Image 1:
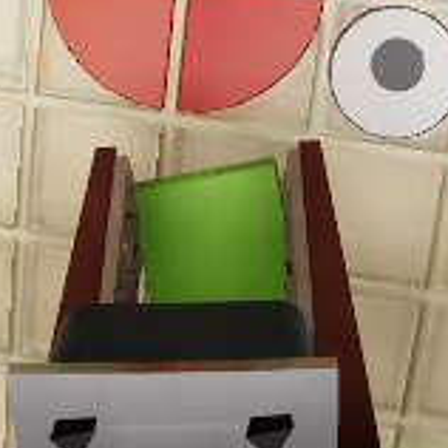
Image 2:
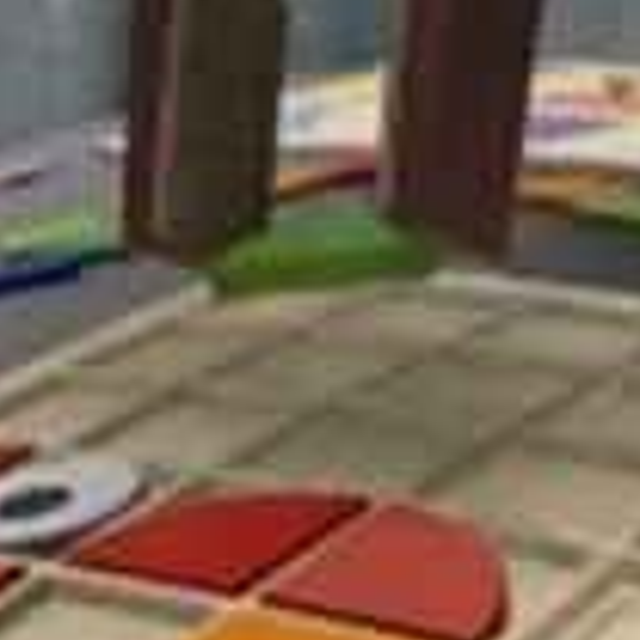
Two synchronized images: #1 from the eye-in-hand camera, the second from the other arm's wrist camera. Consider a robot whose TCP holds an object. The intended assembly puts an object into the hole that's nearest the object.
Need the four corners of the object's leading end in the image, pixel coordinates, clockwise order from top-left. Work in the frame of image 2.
[211, 301], [287, 249], [484, 232], [430, 279]
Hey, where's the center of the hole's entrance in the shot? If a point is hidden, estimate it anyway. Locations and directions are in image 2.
[367, 442]
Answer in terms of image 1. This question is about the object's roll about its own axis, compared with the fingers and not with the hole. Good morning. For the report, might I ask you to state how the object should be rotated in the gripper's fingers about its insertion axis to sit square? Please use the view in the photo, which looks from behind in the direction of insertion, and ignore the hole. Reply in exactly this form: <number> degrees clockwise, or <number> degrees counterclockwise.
9 degrees clockwise
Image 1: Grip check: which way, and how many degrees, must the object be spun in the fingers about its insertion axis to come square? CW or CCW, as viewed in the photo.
CW 9°
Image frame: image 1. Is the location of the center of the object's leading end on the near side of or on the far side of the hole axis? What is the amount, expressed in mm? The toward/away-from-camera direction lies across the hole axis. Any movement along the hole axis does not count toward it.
0 mm
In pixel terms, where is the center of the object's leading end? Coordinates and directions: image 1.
[215, 240]
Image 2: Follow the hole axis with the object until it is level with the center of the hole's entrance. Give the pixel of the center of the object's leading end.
[368, 442]
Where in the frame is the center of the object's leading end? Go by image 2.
[352, 262]
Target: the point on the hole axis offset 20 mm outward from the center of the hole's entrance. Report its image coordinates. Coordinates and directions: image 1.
[219, 231]
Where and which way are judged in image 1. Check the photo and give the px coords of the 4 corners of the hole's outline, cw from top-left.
[172, 126], [304, 145], [286, 274], [157, 255]
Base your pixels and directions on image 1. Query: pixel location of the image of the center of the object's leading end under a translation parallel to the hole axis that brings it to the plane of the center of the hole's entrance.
[229, 201]
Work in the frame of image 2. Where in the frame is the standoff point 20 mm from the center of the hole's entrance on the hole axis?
[355, 300]
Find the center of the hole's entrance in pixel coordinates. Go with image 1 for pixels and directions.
[229, 201]
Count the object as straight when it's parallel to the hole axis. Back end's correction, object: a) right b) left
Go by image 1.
b
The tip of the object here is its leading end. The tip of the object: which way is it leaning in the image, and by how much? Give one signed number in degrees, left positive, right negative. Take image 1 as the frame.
4°
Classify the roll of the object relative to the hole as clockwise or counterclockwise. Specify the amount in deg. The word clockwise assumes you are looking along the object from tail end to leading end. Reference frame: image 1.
18° counterclockwise
